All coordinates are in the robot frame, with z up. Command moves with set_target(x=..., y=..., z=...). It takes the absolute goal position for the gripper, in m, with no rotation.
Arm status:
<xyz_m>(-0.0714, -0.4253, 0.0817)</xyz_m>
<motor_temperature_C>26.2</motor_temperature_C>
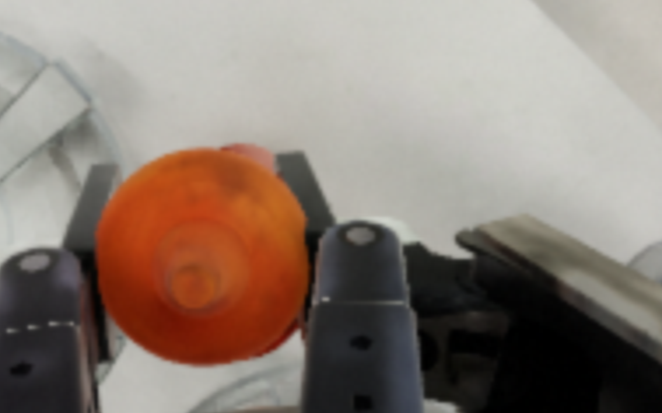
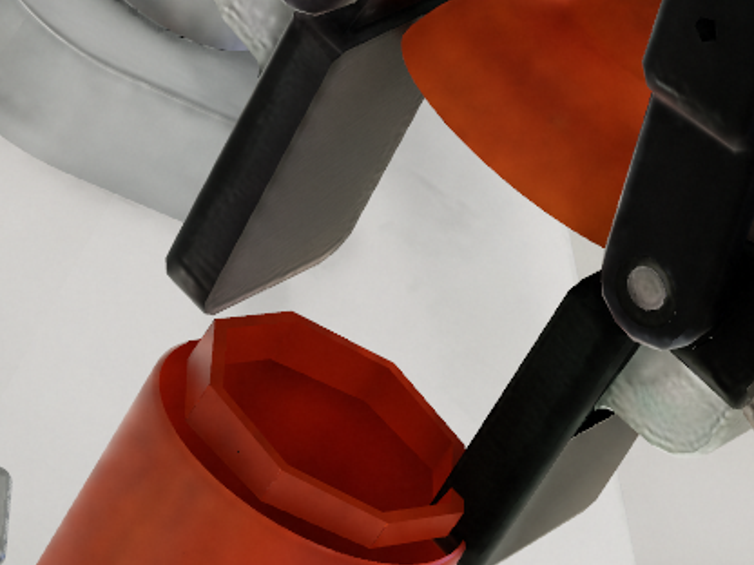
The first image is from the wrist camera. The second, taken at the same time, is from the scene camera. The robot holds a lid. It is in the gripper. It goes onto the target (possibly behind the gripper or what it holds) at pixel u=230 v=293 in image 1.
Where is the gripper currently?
(-0.0714, -0.4253, 0.0817)
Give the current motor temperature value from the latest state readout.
26.2 C
